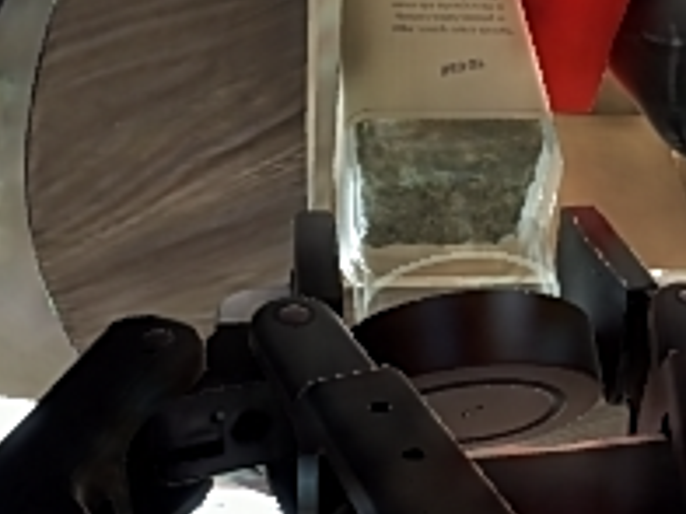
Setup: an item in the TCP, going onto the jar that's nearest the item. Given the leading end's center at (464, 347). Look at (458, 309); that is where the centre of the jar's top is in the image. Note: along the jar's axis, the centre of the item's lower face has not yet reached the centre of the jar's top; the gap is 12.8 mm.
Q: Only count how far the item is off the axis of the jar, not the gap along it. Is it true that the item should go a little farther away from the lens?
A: Yes
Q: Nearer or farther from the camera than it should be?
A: nearer
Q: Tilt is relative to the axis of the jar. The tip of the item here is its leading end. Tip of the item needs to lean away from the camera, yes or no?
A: Yes
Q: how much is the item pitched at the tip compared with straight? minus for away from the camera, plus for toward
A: +4°
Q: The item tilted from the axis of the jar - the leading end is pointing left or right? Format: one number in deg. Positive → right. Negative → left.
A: 1
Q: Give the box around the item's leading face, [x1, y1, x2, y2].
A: [335, 288, 591, 392]
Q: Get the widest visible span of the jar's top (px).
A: 204
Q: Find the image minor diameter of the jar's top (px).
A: 102
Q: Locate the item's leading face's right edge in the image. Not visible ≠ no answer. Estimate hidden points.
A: (591, 330)
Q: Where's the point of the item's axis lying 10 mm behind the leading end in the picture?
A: (469, 401)
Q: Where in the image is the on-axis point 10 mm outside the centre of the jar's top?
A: (464, 356)
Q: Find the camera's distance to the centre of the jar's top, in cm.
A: 17.2 cm
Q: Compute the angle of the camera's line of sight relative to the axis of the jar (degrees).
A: 60
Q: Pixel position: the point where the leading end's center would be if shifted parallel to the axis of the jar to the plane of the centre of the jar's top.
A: (456, 283)
